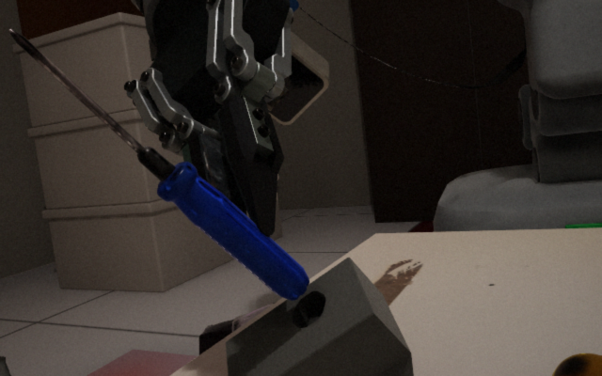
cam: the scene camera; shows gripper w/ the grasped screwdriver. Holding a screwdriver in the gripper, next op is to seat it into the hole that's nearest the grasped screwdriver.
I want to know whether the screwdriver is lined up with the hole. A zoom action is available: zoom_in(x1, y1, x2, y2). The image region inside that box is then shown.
zoom_in(160, 190, 320, 350)
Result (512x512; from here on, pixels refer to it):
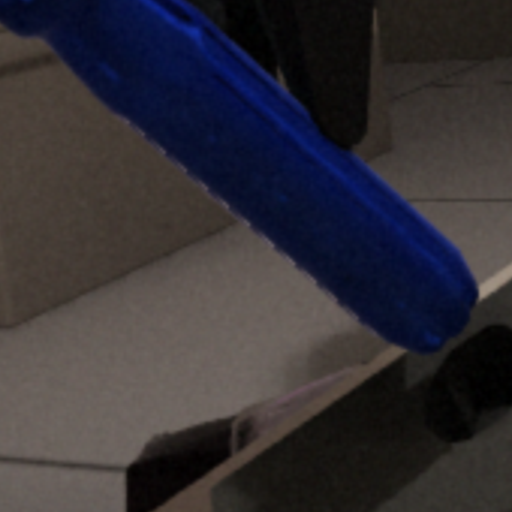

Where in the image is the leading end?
(450, 321)

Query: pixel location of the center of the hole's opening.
(476, 382)

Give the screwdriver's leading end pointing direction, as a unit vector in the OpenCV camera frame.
[0.66, 0.66, 0.35]

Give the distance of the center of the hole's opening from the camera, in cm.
21.1 cm

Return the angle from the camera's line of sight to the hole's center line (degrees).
51°

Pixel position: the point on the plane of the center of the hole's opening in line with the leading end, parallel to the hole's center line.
(489, 360)

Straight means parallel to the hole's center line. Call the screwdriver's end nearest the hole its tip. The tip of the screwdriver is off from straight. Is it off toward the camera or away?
toward

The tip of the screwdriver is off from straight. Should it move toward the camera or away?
away

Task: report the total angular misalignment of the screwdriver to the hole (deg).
9°
